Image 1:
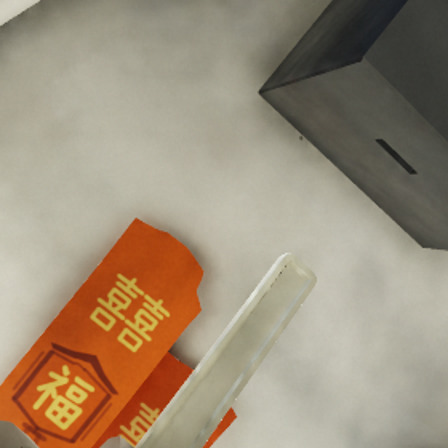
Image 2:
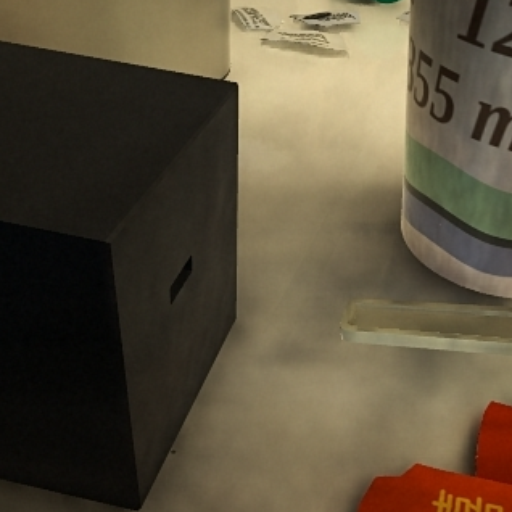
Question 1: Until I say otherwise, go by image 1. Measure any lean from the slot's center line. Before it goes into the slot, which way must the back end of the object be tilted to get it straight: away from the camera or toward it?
The back end must be tilted 11° away from the camera.
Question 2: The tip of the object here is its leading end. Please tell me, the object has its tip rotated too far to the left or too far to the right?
Too far to the left.
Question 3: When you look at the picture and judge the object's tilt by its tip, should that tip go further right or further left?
The tip should go further right.
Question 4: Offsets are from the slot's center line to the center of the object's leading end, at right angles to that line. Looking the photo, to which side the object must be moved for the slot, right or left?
Right
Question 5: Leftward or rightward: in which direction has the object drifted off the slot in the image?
Leftward
